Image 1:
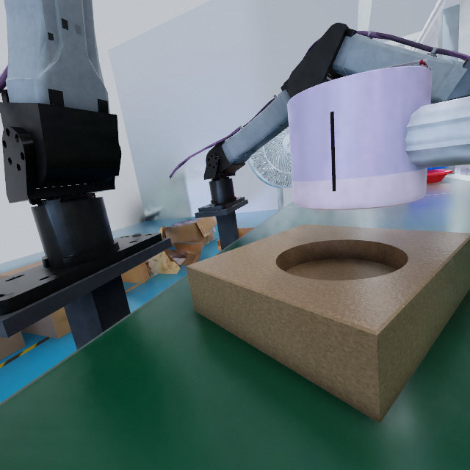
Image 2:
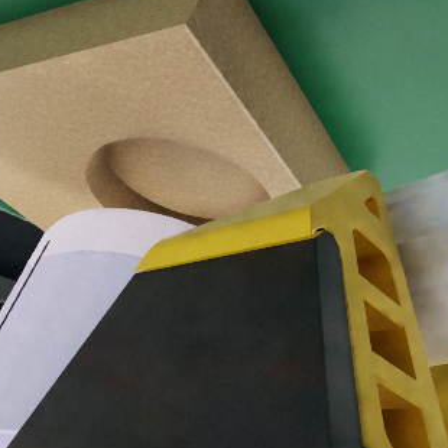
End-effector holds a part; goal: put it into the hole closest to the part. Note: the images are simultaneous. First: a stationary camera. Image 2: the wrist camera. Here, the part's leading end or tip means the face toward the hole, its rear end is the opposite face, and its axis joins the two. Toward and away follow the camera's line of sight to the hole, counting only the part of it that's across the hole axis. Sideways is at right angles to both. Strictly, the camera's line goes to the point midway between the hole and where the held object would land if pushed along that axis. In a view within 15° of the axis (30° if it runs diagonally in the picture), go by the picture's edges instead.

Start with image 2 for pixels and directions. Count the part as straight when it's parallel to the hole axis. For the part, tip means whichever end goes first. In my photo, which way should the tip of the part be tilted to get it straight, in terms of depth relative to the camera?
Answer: Toward the camera

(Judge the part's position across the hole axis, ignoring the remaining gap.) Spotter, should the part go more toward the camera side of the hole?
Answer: No

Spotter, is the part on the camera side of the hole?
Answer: Yes

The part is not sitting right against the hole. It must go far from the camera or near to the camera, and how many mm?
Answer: Far from the camera, by 11.2 mm.
